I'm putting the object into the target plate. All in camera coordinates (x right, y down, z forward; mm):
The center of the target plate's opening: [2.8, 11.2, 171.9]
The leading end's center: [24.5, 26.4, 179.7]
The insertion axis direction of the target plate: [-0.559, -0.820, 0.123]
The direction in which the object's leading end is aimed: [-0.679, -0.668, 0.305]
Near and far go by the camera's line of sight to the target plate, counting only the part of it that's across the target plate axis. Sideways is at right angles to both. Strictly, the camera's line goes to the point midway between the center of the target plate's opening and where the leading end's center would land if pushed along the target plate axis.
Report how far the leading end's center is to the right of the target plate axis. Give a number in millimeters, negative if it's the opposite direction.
9.3
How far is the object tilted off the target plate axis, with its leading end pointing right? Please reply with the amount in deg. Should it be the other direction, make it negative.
-11
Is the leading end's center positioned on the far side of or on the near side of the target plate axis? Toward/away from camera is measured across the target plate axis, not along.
Far side
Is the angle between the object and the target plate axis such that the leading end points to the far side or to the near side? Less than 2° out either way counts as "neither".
Far side
